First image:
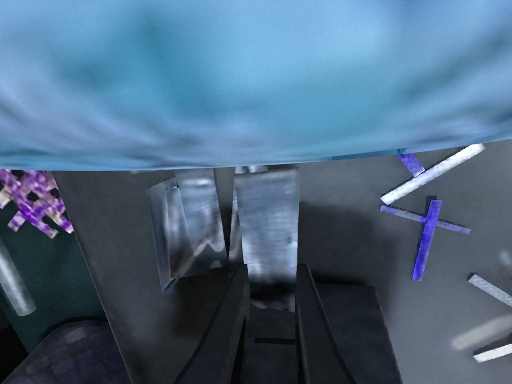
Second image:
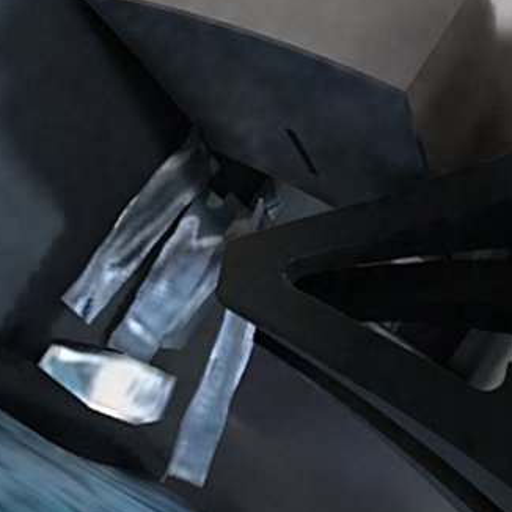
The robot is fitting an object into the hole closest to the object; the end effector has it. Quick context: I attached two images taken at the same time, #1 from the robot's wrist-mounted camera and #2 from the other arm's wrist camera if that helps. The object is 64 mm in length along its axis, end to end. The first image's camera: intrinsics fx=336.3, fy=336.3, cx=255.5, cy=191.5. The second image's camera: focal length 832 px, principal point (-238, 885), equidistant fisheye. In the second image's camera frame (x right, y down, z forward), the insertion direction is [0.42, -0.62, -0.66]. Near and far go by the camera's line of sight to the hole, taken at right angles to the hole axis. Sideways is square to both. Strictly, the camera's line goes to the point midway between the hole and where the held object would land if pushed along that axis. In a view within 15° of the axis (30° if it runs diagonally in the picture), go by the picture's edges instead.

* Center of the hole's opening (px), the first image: (277, 341)
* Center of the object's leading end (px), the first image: (272, 310)
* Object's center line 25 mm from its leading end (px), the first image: (270, 268)
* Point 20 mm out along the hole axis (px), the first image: (276, 301)
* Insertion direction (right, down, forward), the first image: [0.04, 0.91, 0.42]
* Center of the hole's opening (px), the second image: (302, 152)
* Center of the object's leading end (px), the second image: (273, 218)
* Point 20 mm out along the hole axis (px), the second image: (257, 219)
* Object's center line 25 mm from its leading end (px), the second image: (242, 318)
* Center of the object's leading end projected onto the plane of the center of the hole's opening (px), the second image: (312, 159)
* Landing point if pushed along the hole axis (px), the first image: (273, 345)
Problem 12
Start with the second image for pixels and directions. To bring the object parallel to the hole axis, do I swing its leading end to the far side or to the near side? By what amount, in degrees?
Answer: Near side, 9.2°
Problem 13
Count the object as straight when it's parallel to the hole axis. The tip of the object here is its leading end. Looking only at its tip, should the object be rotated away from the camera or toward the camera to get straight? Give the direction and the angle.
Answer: Toward the camera, 9.2°
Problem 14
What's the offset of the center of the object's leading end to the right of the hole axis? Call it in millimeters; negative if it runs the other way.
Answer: 2.4
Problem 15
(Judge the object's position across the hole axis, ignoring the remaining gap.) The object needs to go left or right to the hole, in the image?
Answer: Left
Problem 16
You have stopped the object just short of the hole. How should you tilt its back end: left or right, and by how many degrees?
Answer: Left, 13.7°
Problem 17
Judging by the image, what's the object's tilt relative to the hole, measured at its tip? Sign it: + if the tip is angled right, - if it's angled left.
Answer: -13.7°
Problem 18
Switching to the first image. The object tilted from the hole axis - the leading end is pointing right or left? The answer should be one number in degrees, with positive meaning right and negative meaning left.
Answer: 0.5
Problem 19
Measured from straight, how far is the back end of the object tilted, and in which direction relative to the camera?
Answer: 16.4°, toward the camera
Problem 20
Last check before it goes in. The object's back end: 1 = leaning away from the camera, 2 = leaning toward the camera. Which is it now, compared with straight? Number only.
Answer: 2
